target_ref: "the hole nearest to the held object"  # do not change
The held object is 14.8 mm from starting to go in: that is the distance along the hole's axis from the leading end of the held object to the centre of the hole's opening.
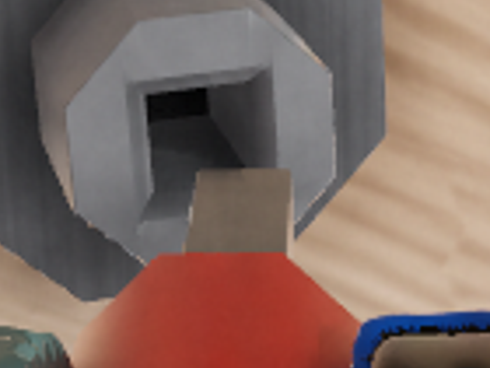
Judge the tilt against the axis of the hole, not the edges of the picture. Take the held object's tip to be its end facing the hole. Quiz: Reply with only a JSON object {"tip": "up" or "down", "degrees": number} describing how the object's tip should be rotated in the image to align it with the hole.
{"tip": "up", "degrees": 2}

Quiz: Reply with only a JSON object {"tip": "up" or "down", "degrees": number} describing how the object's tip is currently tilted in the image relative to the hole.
{"tip": "down", "degrees": 2}

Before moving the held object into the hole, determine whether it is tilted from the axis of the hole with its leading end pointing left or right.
Right

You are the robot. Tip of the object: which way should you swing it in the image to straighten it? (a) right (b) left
b
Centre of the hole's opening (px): [204, 144]
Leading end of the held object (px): [246, 205]
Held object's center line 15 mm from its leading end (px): [238, 273]
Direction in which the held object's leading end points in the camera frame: [-0.04, -0.38, 0.93]
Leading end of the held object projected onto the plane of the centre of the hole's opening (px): [207, 145]
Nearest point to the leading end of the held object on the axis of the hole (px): [243, 204]
